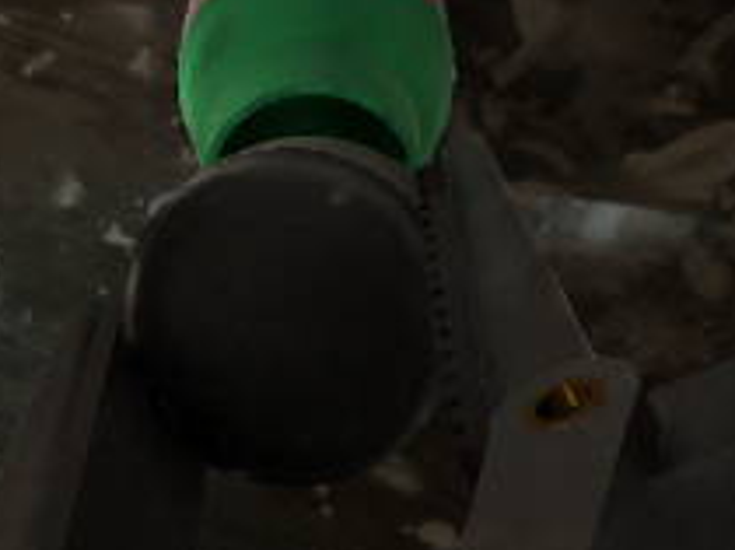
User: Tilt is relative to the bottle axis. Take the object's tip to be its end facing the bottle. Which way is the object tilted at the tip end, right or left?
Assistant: Right

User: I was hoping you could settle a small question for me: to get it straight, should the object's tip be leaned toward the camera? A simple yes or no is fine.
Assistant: Yes

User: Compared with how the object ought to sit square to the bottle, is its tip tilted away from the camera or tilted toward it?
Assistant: Away from the camera
